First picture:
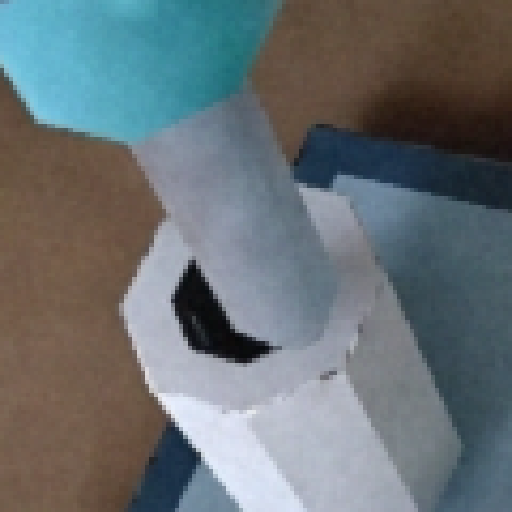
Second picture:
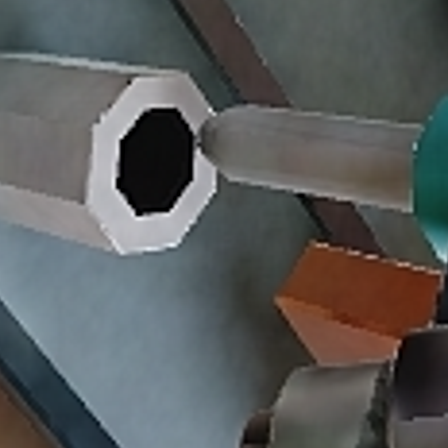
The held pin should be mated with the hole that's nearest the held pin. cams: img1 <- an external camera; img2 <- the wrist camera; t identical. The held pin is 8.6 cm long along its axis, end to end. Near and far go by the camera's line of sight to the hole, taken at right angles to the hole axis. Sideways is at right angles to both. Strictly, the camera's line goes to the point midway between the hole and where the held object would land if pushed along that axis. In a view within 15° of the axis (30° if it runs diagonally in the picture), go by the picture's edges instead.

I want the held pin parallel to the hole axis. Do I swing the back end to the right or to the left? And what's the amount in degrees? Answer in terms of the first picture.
1.0 degrees left
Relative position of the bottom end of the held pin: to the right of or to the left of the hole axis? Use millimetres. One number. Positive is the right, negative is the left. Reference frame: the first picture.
+2
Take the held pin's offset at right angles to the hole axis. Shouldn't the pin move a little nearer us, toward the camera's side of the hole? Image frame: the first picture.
No
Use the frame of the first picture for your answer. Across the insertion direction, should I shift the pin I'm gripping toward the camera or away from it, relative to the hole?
I should shift it away from the camera.
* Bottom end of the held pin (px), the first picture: (297, 323)
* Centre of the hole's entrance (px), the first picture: (248, 291)
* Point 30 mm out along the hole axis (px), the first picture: (131, 91)
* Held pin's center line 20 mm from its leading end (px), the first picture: (232, 195)
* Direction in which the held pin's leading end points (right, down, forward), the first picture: [0.36, 0.35, 0.86]
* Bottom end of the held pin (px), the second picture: (210, 137)
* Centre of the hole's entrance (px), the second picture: (157, 160)
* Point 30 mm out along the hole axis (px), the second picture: (327, 195)
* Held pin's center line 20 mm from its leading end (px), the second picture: (322, 154)
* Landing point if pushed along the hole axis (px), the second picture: (197, 135)
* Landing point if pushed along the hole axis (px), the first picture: (306, 337)
